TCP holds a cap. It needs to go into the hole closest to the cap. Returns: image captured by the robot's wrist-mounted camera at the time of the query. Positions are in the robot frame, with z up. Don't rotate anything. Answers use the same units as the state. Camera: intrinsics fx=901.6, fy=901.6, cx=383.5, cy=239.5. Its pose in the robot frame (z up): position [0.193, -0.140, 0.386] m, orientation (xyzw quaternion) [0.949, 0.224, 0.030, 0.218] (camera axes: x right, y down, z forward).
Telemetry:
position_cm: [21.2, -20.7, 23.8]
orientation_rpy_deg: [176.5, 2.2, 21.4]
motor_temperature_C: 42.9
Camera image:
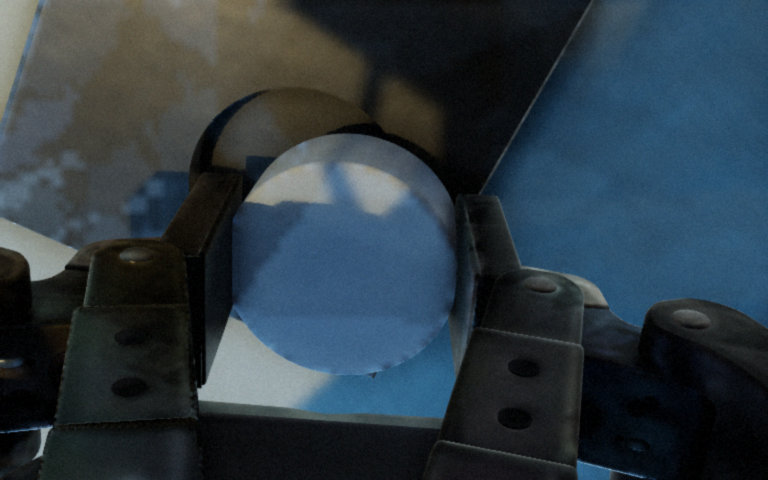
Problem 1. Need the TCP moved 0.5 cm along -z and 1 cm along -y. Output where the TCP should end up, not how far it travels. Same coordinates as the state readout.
[21.2, -21.7, 23.3]
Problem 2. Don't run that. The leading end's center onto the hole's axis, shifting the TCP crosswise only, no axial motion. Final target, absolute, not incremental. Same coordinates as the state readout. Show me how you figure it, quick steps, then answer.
Now at [21.2, -20.7, 23.8]
Move by [-1.2, 0.1, 0.0]
x: 21.2 - 1.2 = 20.0
y: -20.7 + 0.1 = -20.6
z: 23.8 + 0.0 = 23.8
Final answer: [20.0, -20.6, 23.8]
